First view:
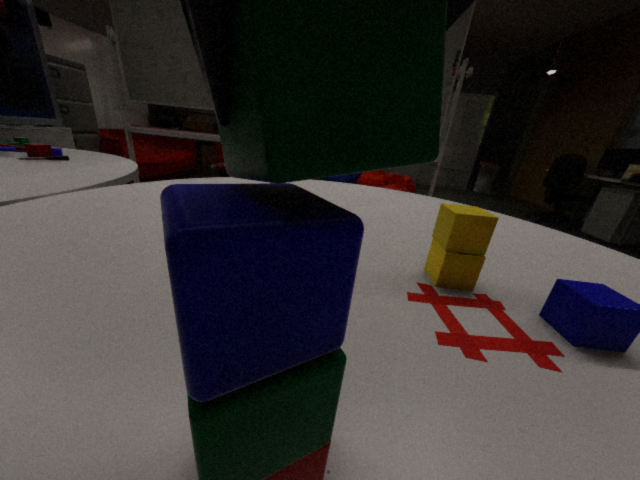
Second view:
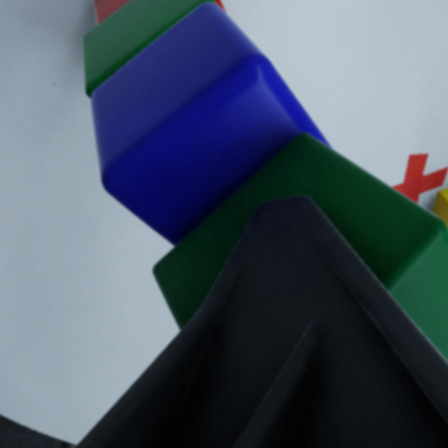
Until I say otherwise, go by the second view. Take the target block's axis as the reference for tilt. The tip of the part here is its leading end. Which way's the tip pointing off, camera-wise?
Away from the camera.

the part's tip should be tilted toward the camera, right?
yes

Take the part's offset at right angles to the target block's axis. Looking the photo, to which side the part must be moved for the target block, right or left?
Left

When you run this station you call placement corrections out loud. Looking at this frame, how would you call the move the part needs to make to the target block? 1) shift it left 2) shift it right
1

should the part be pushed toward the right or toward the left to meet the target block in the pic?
toward the left

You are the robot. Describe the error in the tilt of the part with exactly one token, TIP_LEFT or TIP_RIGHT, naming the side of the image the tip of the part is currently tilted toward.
TIP_LEFT

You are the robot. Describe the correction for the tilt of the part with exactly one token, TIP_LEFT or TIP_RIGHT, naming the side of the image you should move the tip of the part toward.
TIP_RIGHT

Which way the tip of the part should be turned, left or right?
It should be turned to the right.

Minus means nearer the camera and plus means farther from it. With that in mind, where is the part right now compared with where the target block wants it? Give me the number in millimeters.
+20 mm

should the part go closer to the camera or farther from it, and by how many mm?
closer to the camera, 20 mm

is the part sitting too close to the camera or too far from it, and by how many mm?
too far from the camera, 20 mm
